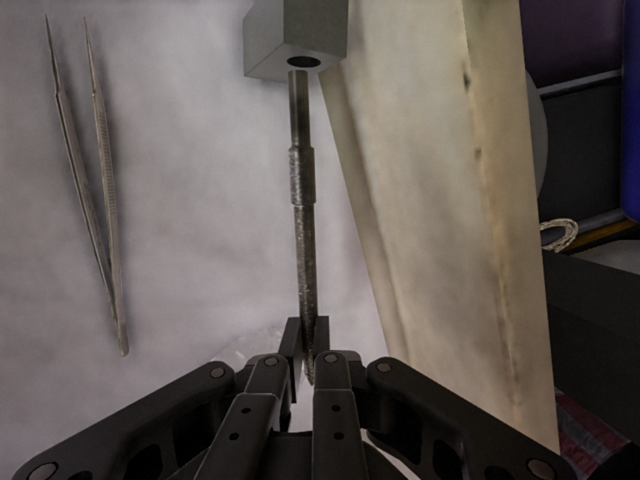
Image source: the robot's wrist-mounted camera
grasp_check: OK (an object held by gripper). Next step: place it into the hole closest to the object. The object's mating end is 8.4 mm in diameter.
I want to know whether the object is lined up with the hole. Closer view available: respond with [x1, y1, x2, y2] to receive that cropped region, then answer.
[250, 20, 390, 160]
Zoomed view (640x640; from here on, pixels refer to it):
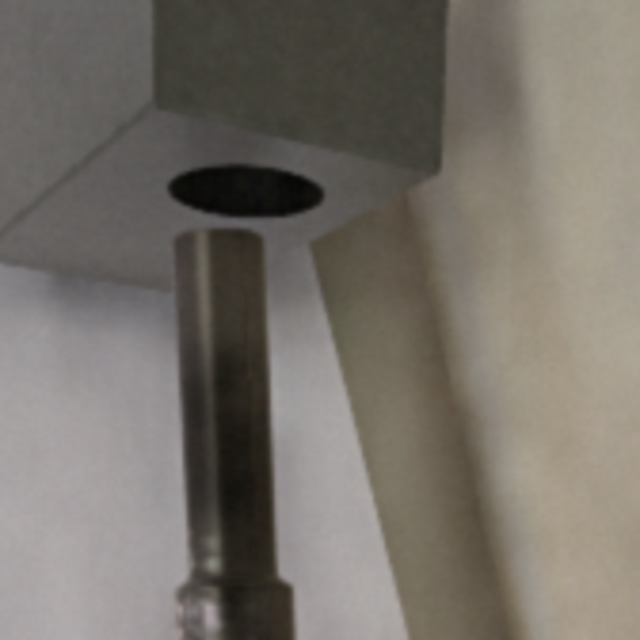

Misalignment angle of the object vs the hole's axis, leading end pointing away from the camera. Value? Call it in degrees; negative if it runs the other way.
-2

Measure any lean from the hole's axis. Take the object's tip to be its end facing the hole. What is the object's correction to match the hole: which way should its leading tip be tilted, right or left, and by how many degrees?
Right, 3 degrees

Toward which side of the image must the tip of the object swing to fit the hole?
Right
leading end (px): (218, 238)
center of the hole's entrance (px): (246, 193)
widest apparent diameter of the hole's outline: 156 px
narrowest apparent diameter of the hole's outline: 53 px
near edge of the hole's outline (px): (247, 165)
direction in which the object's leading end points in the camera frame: [-0.03, -0.97, -0.25]
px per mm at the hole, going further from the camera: 3.8
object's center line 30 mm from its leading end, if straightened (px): (214, 587)
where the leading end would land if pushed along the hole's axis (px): (218, 186)
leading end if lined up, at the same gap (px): (245, 244)
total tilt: 4 degrees
